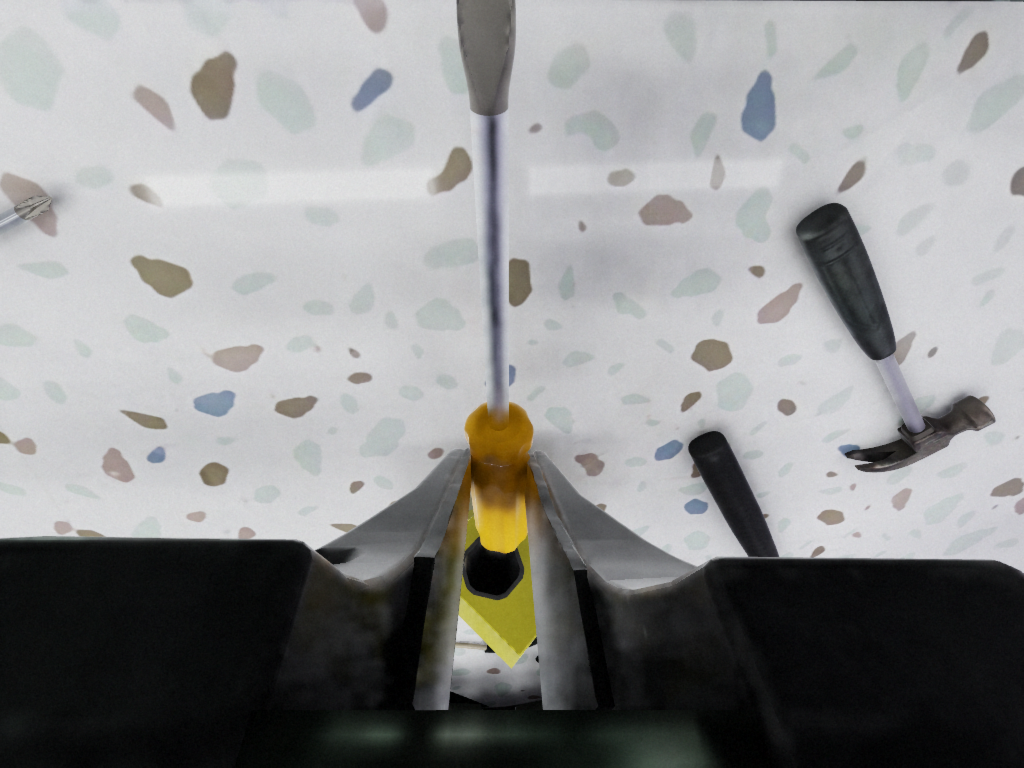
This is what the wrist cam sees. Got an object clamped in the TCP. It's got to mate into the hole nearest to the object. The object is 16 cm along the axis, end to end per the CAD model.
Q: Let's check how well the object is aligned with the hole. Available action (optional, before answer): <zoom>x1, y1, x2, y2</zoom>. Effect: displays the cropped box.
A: <zoom>390, 450, 620, 680</zoom>
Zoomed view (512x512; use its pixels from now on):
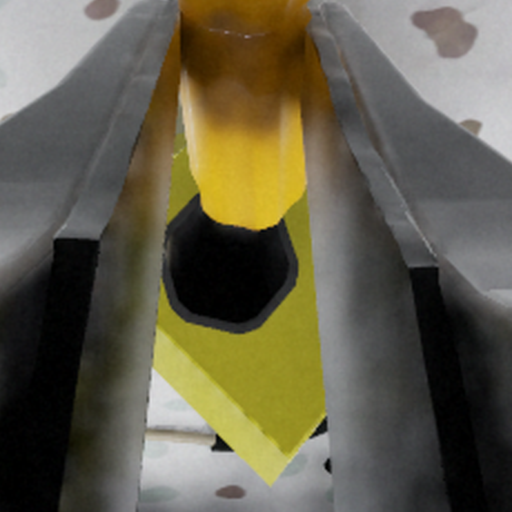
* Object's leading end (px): (249, 178)
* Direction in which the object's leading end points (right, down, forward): [-0.01, 0.61, 0.79]
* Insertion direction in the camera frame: [-0.07, 0.55, 0.83]
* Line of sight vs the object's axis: 22 degrees
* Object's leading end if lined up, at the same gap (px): (236, 201)
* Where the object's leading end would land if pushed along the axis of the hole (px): (238, 238)
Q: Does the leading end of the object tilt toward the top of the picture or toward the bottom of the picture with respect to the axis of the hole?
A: Down
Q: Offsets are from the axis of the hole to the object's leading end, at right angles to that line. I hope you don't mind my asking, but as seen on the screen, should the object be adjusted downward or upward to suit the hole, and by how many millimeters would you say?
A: Downward, 3.6 mm
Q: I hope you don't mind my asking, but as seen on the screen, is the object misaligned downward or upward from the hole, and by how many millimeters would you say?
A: Upward, 3.6 mm
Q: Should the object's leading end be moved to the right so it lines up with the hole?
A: No
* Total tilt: 5 degrees
